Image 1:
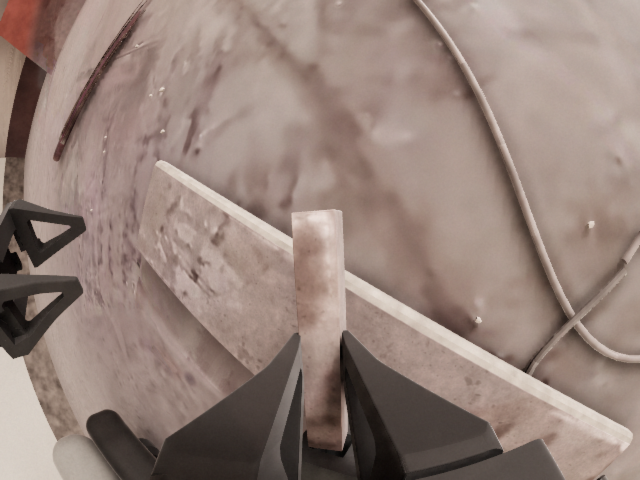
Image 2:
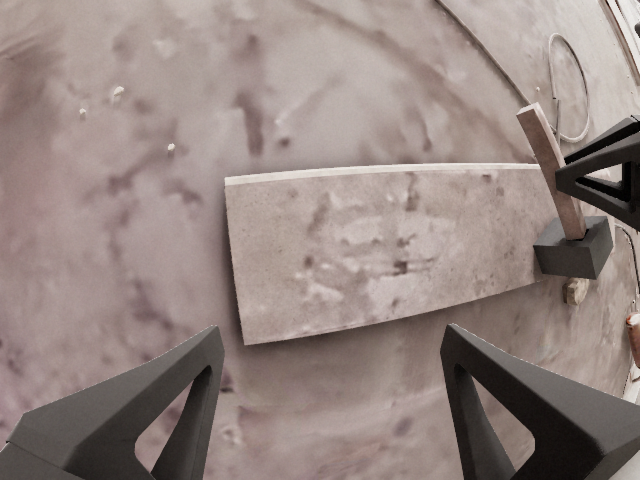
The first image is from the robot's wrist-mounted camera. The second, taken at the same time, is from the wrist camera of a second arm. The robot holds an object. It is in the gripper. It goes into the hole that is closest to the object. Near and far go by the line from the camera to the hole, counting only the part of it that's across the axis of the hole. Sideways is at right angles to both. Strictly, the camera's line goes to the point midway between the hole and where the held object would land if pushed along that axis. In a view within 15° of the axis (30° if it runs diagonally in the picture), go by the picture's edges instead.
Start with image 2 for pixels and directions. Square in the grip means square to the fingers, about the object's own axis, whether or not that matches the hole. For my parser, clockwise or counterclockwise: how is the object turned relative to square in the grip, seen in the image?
clockwise

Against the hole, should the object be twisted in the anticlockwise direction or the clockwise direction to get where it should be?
clockwise

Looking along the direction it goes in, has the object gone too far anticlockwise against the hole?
Yes

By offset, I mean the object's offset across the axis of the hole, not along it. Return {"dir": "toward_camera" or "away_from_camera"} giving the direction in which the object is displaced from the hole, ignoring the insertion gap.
{"dir": "toward_camera"}
